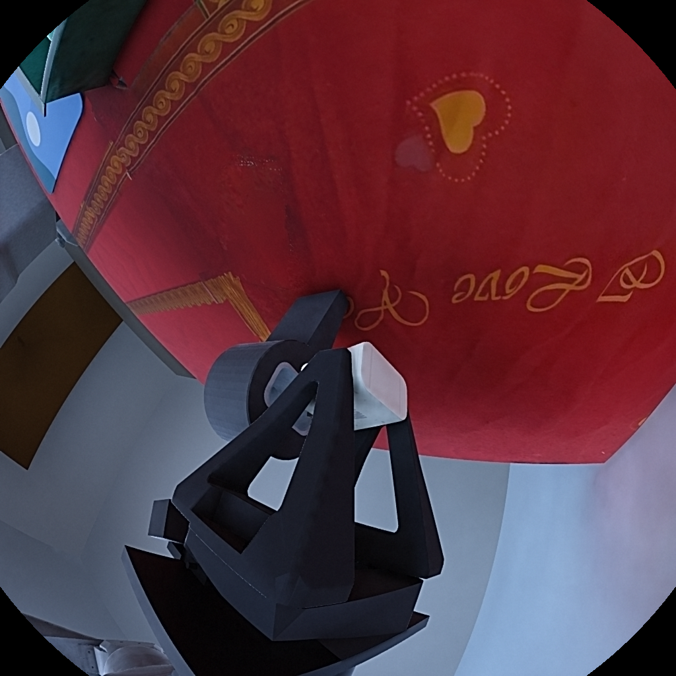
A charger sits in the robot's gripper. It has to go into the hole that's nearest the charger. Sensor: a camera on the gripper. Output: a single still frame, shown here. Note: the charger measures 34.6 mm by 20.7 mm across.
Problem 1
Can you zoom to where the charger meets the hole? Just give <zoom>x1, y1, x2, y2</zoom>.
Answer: <zoom>210, 240, 490, 520</zoom>
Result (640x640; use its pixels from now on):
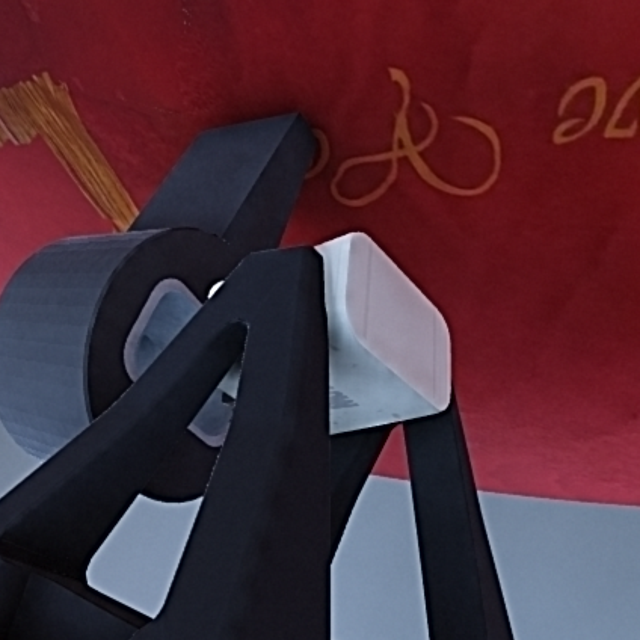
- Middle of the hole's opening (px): (195, 366)
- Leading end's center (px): (204, 379)
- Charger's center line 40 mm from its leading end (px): (375, 333)
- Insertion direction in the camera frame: [-0.83, 0.07, 0.56]
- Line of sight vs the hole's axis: 48°
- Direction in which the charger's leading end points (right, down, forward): [-0.79, 0.32, 0.52]
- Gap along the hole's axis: 10.8 mm
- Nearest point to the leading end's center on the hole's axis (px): (232, 370)
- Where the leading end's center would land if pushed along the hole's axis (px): (166, 374)
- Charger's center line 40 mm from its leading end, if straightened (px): (384, 394)

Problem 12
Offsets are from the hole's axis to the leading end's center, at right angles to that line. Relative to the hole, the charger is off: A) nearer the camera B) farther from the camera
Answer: A

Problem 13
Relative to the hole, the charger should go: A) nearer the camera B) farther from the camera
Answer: B

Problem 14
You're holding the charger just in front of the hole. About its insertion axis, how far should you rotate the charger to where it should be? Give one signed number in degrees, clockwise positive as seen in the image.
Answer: +5°

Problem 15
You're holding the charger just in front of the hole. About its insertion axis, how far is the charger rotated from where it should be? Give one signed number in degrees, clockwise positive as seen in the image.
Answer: -5°

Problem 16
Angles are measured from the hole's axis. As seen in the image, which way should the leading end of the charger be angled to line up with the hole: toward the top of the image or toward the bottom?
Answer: top

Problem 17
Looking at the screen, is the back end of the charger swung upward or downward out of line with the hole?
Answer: upward
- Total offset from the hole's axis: 9.0 mm
